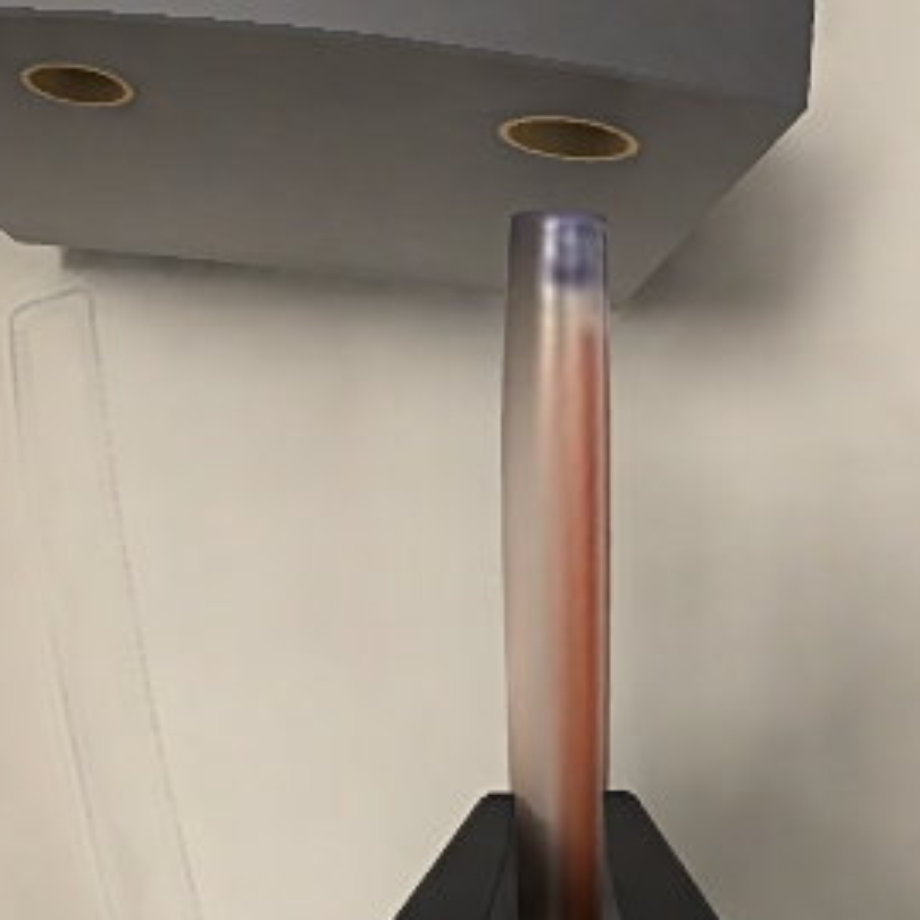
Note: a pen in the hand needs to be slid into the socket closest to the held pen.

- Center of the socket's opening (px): (568, 139)
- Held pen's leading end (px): (557, 217)
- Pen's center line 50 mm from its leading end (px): (559, 739)
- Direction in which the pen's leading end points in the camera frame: [0.00, -1.00, -0.09]
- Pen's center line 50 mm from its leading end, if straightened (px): (492, 744)
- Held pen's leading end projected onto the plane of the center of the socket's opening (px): (567, 144)
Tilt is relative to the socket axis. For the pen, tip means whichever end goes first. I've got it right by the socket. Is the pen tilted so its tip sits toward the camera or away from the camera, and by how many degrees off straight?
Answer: Tip toward the camera, 5°
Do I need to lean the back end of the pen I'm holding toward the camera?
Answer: Yes.
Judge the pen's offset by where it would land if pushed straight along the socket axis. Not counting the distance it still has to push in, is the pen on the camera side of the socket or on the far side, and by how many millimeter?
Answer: On the far side, 1.5 mm.
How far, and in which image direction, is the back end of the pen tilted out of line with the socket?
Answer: 7° to the right
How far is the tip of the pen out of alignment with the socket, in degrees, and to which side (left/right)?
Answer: 7 degrees, left
